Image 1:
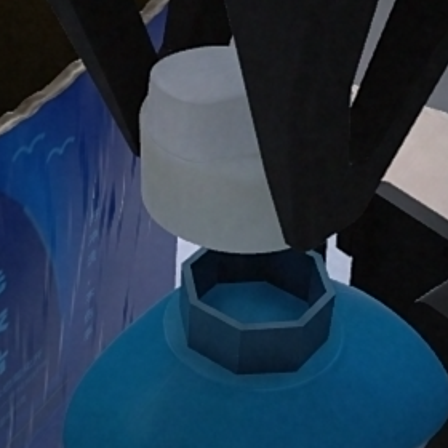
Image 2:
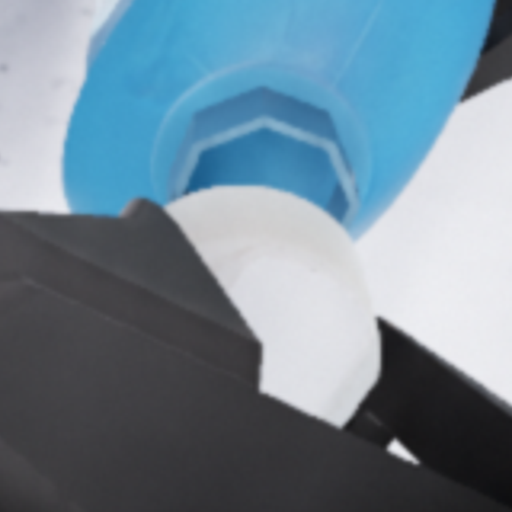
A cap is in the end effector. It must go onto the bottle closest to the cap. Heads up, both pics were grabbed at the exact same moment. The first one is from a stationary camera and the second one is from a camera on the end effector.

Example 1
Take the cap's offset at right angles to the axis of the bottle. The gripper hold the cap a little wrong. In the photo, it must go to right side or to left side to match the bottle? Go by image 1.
Right side
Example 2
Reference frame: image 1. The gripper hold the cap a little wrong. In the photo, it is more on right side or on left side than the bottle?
Left side
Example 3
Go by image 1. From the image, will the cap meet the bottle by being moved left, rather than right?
No
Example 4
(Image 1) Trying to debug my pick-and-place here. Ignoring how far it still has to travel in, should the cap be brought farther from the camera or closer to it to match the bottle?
Farther
